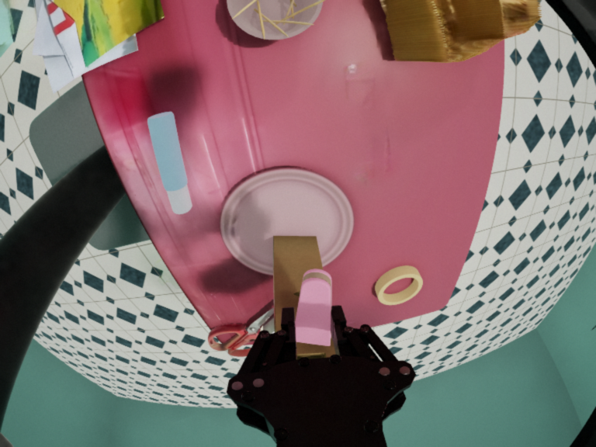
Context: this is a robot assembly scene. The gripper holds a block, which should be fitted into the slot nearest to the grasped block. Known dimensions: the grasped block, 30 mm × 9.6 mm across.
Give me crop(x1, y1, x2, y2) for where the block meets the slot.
crop(240, 230, 390, 380)
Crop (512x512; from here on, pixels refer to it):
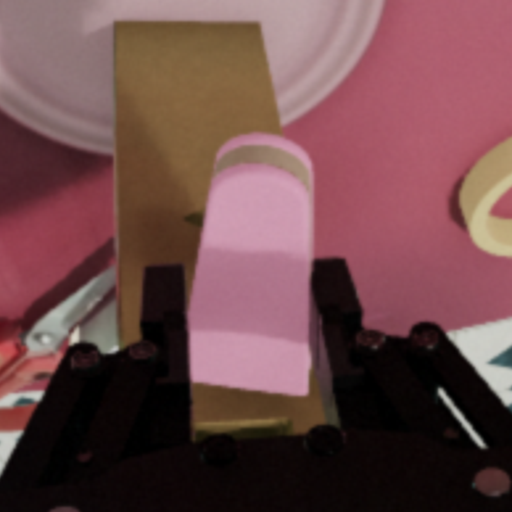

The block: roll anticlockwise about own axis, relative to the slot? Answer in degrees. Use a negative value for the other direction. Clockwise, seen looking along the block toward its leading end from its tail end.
-14

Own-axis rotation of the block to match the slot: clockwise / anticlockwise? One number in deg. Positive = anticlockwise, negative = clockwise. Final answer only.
14

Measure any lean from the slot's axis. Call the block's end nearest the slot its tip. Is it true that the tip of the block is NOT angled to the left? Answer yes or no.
yes

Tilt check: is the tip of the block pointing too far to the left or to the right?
right

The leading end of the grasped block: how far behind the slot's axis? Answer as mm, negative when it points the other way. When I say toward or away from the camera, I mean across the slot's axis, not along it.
14.6

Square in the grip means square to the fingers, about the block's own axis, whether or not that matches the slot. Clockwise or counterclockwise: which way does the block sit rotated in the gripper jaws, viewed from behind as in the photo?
Clockwise

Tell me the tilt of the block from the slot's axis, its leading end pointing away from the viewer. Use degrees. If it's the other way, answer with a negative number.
3

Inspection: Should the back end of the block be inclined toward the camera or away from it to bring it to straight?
The back end should be inclined 3° away from the camera.
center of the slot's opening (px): (226, 444)
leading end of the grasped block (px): (244, 372)
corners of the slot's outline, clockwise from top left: (155, 424), (291, 417), (298, 462), (158, 469)
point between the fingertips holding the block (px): (245, 287)
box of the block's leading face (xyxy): [177, 345, 310, 398]
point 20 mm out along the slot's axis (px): (236, 408)
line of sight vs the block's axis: 26°
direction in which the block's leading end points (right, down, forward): [-0.01, 0.78, 0.62]
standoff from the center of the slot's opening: 10.5 mm
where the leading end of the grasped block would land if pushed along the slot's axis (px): (239, 392)
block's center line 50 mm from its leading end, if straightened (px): (275, 248)
